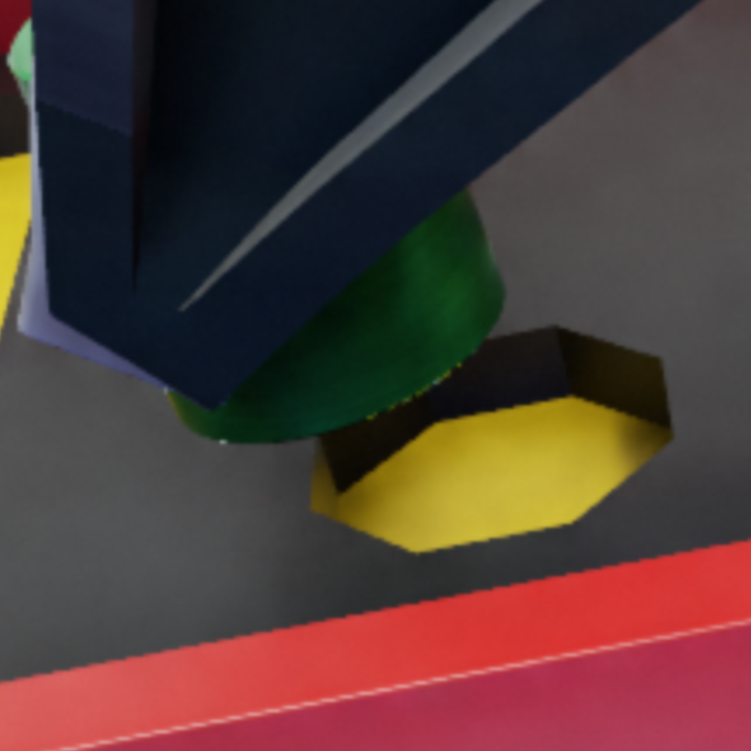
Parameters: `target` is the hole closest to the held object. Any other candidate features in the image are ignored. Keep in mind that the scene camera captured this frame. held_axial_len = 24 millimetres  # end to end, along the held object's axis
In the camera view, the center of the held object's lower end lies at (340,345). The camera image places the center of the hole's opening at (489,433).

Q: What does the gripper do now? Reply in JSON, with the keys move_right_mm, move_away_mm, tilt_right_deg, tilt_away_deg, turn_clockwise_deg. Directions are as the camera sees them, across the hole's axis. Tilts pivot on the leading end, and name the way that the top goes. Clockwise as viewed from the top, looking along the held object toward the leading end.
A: {"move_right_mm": 7.7, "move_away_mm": 3.4, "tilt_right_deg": 6, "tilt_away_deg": -4, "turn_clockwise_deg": 0}
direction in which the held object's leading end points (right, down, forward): [0.29, 0.76, 0.58]
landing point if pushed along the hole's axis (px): (384,491)
